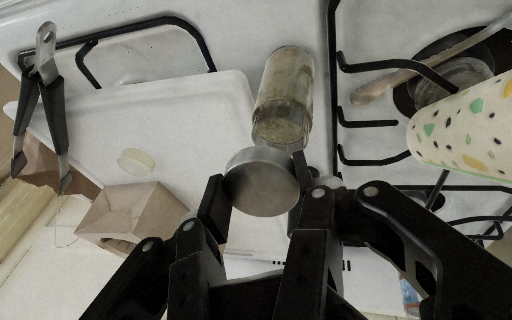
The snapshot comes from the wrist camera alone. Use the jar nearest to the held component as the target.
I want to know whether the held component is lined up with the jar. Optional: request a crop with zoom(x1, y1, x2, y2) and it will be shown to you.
zoom(190, 80, 340, 230)
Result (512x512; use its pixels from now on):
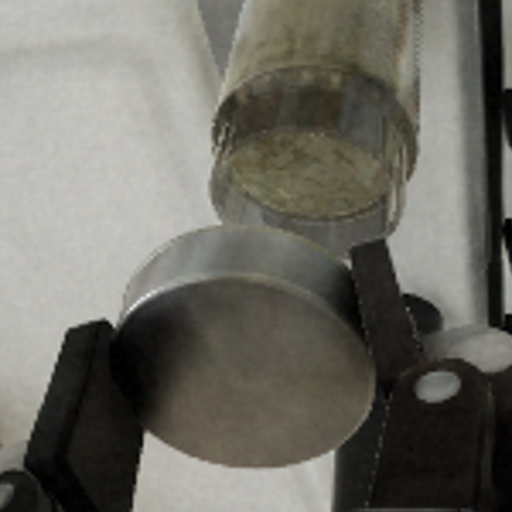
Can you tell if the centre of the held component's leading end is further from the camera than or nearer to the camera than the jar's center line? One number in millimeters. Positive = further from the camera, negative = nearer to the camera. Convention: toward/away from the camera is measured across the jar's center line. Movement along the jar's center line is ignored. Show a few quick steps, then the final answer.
Leading end at (248, 328), jar at (305, 201)
Gap along the axis ≈ 30.2 mm
Pushed straight on, it lands at (270, 206)
Its miss has a component of 10.0 px further from the camera
Scale that way ≈ 3.48 px/mm
Offset = 10.0 / 3.48 = 2.9 mm
Final answer: 2.9
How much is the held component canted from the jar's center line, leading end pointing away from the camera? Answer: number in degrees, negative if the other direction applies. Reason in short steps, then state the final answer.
If it were straight, the held component would be seen about 55° from end-on
It's seen about 41° from end-on
Its rear end leans 55 - 41 = 14° nearer to the camera, so its leading end points further from the camera
Final answer: 14
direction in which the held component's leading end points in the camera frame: [0.14, -0.60, 0.79]
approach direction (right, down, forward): [0.16, -0.77, 0.62]
